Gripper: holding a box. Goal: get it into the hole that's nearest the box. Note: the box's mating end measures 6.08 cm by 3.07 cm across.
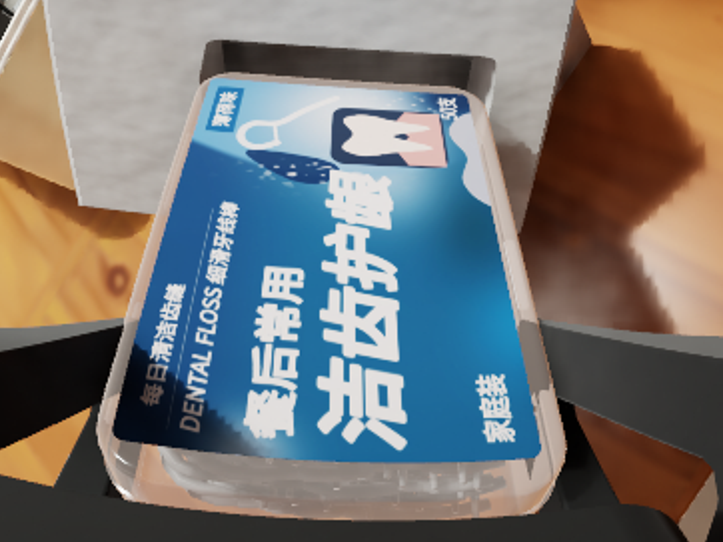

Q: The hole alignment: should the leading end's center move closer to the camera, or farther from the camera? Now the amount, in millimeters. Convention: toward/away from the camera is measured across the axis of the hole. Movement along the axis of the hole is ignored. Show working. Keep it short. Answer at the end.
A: Leading end at [337, 133], hole at [344, 114]
Gap along the axis ≈ 1.6 mm
Pushed straight in, it lands at [337, 128]
Its miss has a component of 14.8 px farther from the camera
Scale that way ≈ 3.7 px/mm
Offset = 14.8 / 3.7 = 4.0 mm
So: closer, 4.0 mm
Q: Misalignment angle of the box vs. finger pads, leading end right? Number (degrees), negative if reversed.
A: 0
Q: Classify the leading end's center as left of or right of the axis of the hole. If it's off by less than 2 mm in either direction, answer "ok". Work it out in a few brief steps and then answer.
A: Leading end at [337, 133], hole at [344, 114]
Gap along the axis ≈ 1.6 mm
Pushed straight in, it lands at [337, 128]
Its miss has a component of 6.8 px left
Scale that way ≈ 4.59 px/mm
Offset = 6.8 / 4.59 = 1.5 mm
So: ok
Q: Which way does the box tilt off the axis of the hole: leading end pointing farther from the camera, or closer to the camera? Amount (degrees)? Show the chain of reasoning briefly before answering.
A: Leading end at [337, 133]
50 mm back along its center line: [333, 313]
If it were straight, that would be at [331, 312]
The difference has a component of 1.1 px farther from the camera
At about 3.71 px/mm, that's 1.1 / 3.71 = 0.3 mm
Its back end leans asin(0.3 / 50) = 0° that way
So: 0°
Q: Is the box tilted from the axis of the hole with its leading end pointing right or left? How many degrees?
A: 0°
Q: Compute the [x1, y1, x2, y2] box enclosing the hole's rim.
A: [198, 37, 500, 177]
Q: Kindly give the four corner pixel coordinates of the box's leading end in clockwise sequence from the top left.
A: [218, 67], [463, 82], [445, 188], [223, 176]
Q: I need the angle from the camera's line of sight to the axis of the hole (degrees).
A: 35°
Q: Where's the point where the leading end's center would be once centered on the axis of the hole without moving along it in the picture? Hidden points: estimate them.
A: [344, 118]
